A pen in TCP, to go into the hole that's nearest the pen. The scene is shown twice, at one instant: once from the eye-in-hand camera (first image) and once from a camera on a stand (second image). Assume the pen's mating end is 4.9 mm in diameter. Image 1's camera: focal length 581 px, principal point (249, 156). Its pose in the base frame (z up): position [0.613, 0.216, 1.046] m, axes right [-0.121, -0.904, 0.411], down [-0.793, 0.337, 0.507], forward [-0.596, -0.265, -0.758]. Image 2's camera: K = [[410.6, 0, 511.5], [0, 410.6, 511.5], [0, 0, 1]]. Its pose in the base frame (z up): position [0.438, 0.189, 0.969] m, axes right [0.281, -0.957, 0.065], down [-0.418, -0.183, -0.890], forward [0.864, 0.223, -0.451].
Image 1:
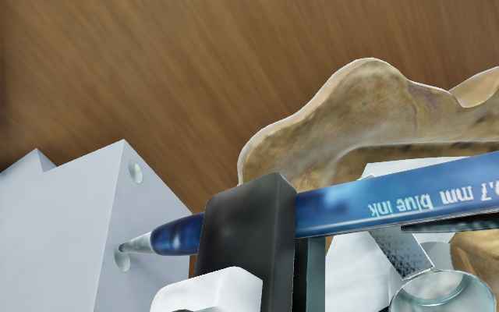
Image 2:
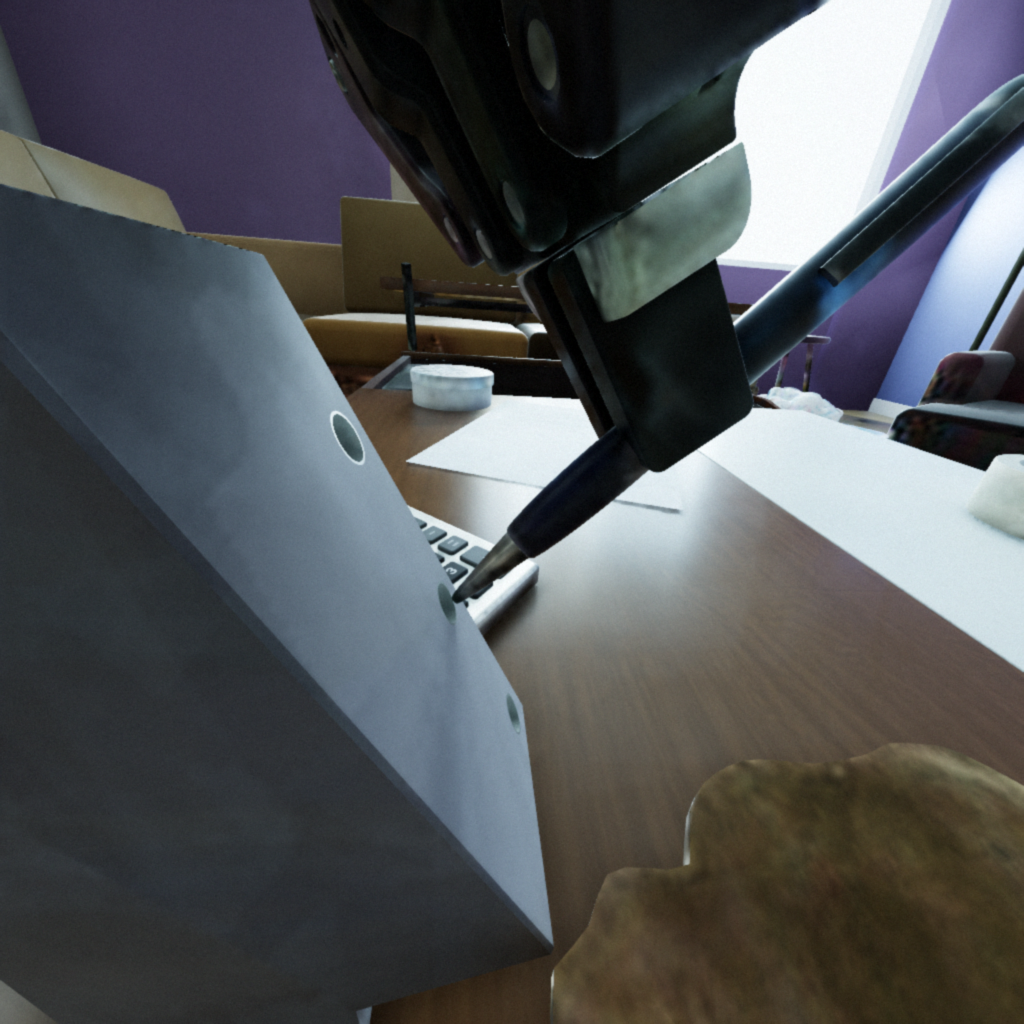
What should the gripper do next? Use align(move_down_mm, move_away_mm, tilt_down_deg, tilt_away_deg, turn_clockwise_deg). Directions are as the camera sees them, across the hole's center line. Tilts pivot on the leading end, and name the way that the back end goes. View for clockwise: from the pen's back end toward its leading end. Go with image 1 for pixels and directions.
align(2.8, 0.5, -6, 19, 0)
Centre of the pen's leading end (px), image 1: (119, 248)
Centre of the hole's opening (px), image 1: (122, 258)
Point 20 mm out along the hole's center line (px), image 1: (181, 237)
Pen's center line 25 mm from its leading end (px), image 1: (180, 238)
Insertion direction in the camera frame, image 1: [-0.89, 0.34, 0.30]
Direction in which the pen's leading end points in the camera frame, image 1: [-0.78, 0.21, 0.60]
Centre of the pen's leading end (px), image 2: (453, 601)
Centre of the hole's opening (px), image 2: (447, 602)
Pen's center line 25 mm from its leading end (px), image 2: (550, 516)
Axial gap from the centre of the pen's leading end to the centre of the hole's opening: 0.4 mm
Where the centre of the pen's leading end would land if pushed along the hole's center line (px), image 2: (451, 601)
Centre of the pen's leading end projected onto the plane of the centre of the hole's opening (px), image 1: (118, 249)
